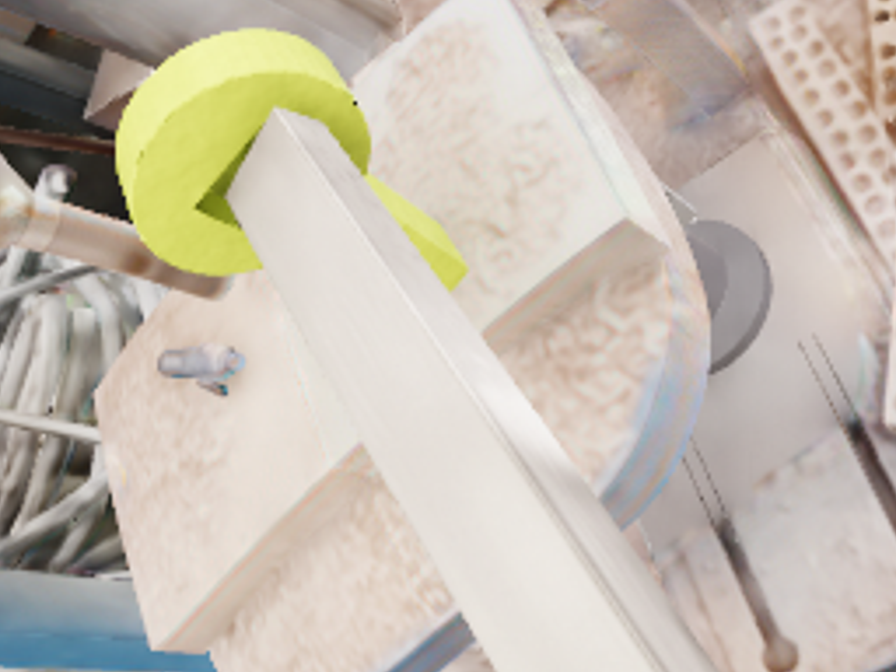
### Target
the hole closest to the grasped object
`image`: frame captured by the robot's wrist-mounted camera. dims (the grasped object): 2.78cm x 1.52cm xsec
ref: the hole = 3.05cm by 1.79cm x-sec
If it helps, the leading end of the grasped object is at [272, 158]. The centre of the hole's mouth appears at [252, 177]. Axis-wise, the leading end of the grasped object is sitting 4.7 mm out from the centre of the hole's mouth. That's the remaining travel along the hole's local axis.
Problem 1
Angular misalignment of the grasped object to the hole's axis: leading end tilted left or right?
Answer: left
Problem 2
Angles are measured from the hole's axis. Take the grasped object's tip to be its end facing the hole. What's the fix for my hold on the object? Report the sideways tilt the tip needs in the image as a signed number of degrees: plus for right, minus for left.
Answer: 3°
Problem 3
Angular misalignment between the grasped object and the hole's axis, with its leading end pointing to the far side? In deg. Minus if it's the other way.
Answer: 3
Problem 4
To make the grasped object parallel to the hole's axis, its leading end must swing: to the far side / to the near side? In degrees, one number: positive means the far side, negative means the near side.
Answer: -3
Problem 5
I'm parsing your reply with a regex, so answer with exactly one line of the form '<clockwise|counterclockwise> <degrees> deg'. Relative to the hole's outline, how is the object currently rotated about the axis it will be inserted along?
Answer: counterclockwise 11 deg
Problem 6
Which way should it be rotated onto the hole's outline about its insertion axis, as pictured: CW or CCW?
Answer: CW
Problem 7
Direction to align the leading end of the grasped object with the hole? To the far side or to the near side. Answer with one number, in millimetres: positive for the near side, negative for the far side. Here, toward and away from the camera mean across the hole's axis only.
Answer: -6.1
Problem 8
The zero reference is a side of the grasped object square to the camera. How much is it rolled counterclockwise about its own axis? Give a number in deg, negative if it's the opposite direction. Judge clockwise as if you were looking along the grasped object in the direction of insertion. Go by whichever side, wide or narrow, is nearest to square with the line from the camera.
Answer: 34
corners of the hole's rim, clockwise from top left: [265, 121], [314, 148], [242, 231], [192, 208]
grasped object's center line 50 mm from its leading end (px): [333, 253]
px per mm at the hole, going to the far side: 2.9
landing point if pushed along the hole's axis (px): [268, 150]
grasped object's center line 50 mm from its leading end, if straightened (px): [326, 266]
